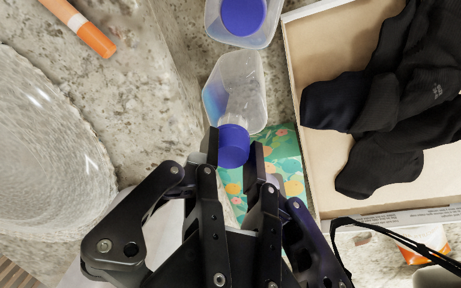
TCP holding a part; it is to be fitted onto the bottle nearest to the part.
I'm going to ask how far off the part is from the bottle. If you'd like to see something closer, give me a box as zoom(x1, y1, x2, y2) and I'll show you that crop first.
zoom(190, 90, 290, 190)
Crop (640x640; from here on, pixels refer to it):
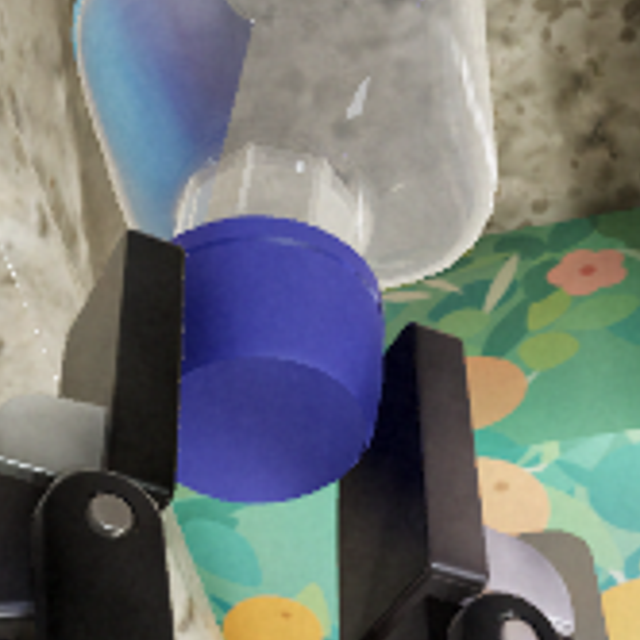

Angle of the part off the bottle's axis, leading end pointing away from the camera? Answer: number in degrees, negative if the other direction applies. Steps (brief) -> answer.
If it were straight, the part would be seen about 33° from end-on
It's seen about 42° from end-on
Its back end leans 42 - 33 = 9° farther from the camera, so its leading end points closer to the camera
Answer: -9

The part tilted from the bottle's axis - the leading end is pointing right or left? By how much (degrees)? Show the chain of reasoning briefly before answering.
Leading end at [255, 308]
20 mm back along its center line: [256, 424]
If it were straight, that would be at [239, 403]
The difference has a component of 20.6 px right
At about 8.74 px/mm, that's 20.6 / 8.74 = 2.4 mm
Its back end leans asin(2.4 / 20) = 7° that way, so its leading end points left
Answer: 7° left

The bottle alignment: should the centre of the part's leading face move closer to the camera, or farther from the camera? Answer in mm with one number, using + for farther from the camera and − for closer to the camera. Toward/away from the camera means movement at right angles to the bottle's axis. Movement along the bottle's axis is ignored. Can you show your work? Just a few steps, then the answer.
Leading end at [255, 308], bottle at [259, 291]
Gap along the axis ≈ 7.4 mm
Pushed straight on, it lands at [260, 277]
Its miss has a component of 14.5 px closer to the camera
Scale that way ≈ 6.51 px/mm
Offset = 14.5 / 6.51 = 2.2 mm
Answer: 2.2
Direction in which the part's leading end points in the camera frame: [-0.01, -0.69, 0.72]
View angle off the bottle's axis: 33°
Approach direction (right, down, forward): [0.09, -0.56, 0.82]
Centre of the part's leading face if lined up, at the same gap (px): [254, 323]
